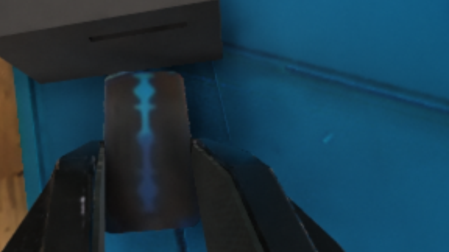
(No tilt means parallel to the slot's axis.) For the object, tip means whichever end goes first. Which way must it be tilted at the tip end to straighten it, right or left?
left

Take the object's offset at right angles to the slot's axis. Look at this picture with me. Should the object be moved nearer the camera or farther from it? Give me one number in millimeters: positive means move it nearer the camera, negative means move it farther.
+11 mm

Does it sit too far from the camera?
Yes.

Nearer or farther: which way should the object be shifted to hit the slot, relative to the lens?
Nearer

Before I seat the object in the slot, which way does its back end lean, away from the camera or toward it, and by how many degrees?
Toward the camera, by 9 degrees.

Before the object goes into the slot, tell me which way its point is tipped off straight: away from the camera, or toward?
Away

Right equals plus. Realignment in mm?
-1 mm

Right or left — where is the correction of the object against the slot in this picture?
Left

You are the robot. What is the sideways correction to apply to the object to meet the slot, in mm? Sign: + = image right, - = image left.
-1 mm

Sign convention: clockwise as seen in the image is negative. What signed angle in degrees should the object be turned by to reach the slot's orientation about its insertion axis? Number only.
14
